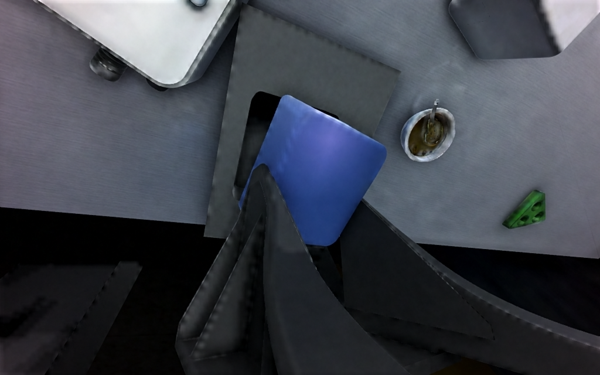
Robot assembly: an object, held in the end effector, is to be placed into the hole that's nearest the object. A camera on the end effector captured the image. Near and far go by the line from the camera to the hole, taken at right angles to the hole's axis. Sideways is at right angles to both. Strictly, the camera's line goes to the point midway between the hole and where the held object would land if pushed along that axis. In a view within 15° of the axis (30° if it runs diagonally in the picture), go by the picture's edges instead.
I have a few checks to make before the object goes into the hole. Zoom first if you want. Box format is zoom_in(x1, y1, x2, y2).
zoom_in(180, 0, 430, 250)
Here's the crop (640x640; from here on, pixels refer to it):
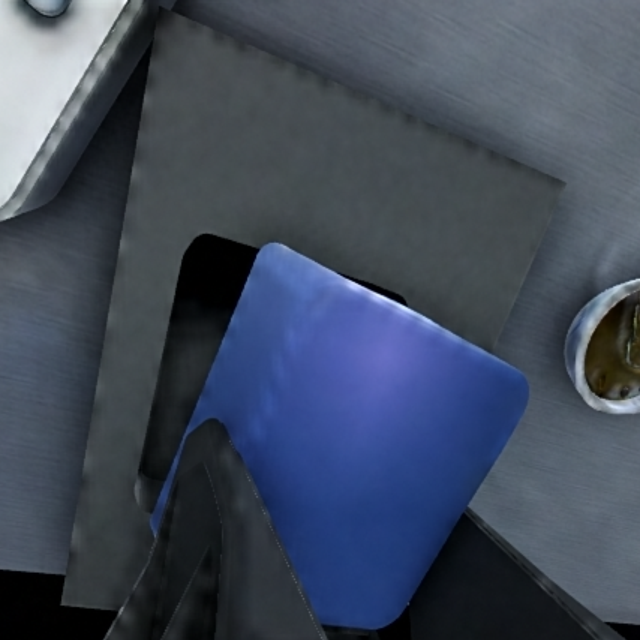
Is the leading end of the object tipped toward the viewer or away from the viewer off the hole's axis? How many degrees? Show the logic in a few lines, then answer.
If it were straight, the object would be seen about 25° from end-on
It's seen about 33° from end-on
Its rear end leans 33 - 25 = 8° away from the viewer, so its leading end points toward the viewer
Answer: Toward, 8 deg
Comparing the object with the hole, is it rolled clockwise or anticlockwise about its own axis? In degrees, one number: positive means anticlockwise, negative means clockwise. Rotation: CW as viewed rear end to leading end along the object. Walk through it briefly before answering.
Across its leading end, its midline runs from [244, 545] to [366, 286]
Matched to the hole, that would run from [262, 547] to [347, 278]
So it's rolled about 9° clockwise
Answer: -9
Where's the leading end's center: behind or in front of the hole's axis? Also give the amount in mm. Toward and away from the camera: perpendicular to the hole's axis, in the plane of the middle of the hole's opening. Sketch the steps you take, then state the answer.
Leading end at [300, 426], hole at [269, 408]
Gap along the axis ≈ 11.0 mm
Pushed straight in, it lands at [292, 411]
Its miss has a component of 12.9 px away from the viewer
Scale that way ≈ 3.45 px/mm
Offset = 12.9 / 3.45 = 3.7 mm
Answer: Behind, 3.7 mm
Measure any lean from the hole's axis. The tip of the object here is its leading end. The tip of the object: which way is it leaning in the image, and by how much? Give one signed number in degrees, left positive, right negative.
9°
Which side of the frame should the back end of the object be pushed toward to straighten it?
Left
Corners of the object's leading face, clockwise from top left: [263, 233], [448, 329], [326, 559], [144, 528]
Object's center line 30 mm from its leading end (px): [354, 482]
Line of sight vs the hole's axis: 22 deg
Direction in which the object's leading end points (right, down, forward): [-0.39, -0.47, 0.79]
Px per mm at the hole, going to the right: 3.7
